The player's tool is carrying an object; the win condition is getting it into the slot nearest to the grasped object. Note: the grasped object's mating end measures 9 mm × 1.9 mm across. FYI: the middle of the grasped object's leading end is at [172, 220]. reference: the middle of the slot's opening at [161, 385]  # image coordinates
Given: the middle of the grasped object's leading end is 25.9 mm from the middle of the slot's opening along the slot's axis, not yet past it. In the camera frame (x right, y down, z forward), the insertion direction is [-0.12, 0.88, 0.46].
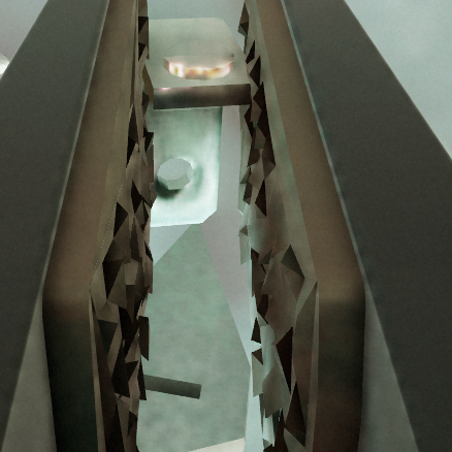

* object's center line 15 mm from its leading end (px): [175, 91]
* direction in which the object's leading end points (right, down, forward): [-0.04, 0.88, 0.48]
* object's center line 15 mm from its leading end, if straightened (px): [189, 90]
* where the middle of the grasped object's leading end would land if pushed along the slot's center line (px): [147, 402]
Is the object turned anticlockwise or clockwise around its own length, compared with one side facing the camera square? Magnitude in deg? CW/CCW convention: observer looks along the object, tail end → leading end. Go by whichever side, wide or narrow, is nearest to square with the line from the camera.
11° anticlockwise
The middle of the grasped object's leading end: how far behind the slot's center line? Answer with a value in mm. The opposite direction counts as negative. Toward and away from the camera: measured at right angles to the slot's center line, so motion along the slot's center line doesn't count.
-3.3
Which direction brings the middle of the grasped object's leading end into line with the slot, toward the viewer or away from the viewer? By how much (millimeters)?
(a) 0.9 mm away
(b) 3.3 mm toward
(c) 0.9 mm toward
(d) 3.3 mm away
d
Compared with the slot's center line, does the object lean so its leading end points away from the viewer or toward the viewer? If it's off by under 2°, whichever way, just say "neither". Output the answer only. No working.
neither
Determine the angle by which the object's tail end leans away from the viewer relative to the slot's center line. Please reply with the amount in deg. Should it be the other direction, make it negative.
-1
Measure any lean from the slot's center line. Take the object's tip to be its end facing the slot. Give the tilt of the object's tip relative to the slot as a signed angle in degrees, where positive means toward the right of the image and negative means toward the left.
+5°
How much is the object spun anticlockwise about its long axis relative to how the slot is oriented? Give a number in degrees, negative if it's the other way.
+18
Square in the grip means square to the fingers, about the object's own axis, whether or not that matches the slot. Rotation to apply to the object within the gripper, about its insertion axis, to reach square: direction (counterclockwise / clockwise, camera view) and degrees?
clockwise, 10°
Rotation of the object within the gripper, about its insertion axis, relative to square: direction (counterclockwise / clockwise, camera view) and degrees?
counterclockwise, 10°
